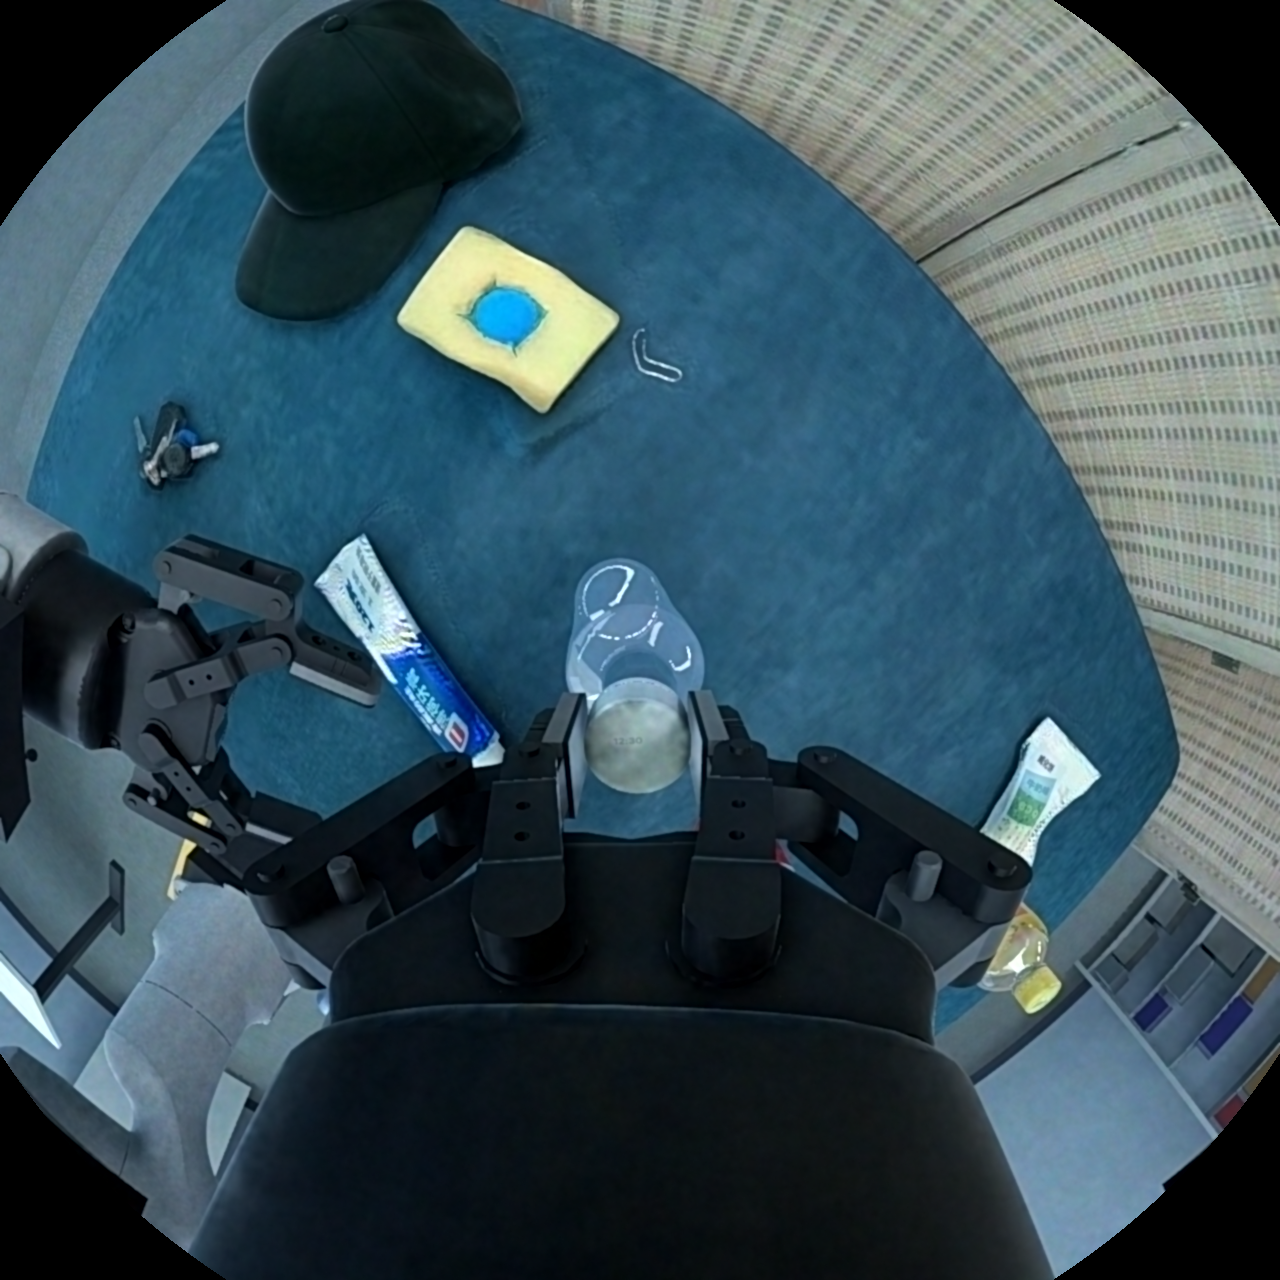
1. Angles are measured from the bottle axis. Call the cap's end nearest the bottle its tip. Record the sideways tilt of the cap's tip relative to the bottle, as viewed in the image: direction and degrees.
Right, 5°
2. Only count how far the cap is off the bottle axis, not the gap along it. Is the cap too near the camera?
No
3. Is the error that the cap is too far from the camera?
Yes
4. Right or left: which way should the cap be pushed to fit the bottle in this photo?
It should be pushed to the right.
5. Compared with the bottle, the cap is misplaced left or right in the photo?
Left
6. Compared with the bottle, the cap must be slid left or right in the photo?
Right
